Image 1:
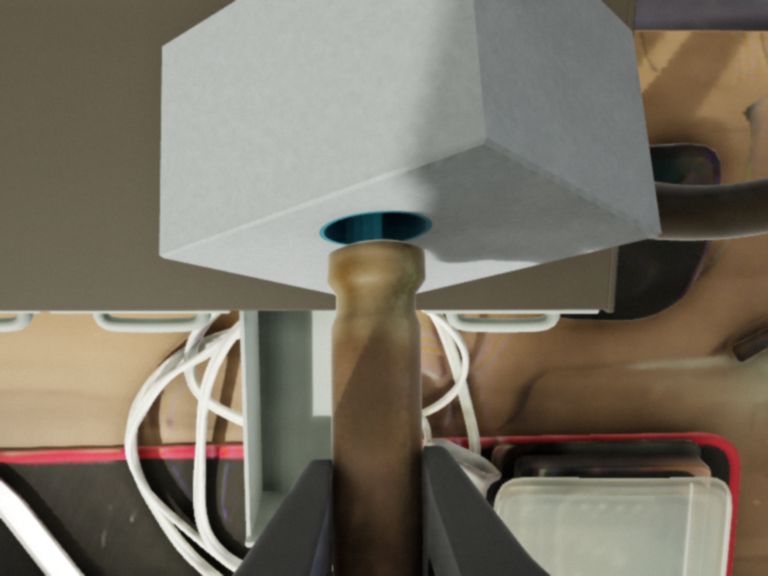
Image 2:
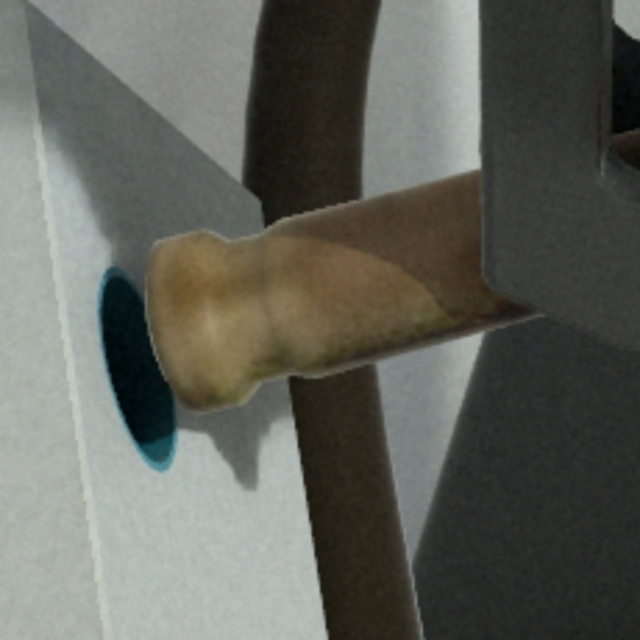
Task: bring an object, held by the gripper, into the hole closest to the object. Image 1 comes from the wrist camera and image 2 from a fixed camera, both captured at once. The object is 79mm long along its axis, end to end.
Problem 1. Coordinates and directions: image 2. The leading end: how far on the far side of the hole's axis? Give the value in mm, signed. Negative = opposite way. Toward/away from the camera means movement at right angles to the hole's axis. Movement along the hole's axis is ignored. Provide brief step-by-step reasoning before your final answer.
Image 2: leading end at x=166, y=330, hole at x=137, y=369
Image 1: leading end at x=375, y=248, hole at x=375, y=229
Let g be the gap along the axis, d the offset away from image 2's camera, and s the offset downward in image 2
s ≈ -2.5 mm
In image 2 it looks 3.2 mm out along the axis: 0.95 g + 0.31 d = 3.2
In image 1 it looks -0.1 mm across the axis (right is positive): 0.88 d - 0.47 s = -0.1
Solving: g = 3.8 mm, d = -1.4 mm
Final answer: -1.4

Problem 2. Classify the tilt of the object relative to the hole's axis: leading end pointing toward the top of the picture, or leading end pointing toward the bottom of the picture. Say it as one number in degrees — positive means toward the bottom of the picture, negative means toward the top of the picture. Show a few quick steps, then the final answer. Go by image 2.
Leading end at x=166, y=330
20 mm back along its center line: x=388, y=272
If it were straight, that would be at x=387, y=268
The difference has a component of 4.3 px toward the bottom of the picture
At about 12.05 px/mm, that's 4.3 / 12.05 = 0.4 mm
Its tail end leans asin(0.4 / 20) = 1° that way, so its leading end points toward the top of the picture
Final answer: -1

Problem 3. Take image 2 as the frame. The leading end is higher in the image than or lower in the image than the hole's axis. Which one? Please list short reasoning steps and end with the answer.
Leading end at x=166, y=330, hole at x=137, y=369
Gap along the axis ≈ 3.9 mm
Pushed straight in, it lands at x=124, y=342
Its miss has a component of 29.5 px toward the top of the picture
Scale that way ≈ 11.87 px/mm
Offset = 29.5 / 11.87 = 2.5 mm
Final answer: higher
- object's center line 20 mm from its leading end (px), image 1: x=381, y=382
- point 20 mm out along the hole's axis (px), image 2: x=357, y=307
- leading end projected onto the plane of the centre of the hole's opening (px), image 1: x=374, y=223

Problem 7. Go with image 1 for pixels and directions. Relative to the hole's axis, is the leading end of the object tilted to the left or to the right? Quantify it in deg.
1 deg right
